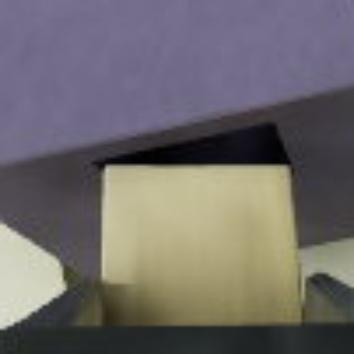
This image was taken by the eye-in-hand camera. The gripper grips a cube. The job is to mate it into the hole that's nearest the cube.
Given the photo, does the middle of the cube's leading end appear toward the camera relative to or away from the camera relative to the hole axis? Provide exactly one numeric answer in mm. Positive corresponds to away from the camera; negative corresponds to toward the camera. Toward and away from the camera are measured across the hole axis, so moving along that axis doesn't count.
-1.8

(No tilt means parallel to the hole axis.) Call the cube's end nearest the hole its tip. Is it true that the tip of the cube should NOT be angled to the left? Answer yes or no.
no

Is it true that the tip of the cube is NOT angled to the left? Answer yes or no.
yes

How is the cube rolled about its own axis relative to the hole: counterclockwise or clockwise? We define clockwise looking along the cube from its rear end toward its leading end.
Clockwise

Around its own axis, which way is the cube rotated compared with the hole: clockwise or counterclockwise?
Clockwise

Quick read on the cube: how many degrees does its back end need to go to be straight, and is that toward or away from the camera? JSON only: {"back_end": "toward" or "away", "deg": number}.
{"back_end": "away", "deg": 4}

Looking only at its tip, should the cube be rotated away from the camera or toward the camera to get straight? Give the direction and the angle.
Toward the camera, 4°

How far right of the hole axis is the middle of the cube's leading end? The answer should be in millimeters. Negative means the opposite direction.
-1.5

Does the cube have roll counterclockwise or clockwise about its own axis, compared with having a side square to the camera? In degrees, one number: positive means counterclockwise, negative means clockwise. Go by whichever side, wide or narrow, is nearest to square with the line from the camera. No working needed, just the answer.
-2
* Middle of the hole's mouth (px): (199, 167)
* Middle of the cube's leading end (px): (195, 197)
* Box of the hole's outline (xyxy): [91, 121, 294, 207]
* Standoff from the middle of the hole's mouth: 5.0 mm
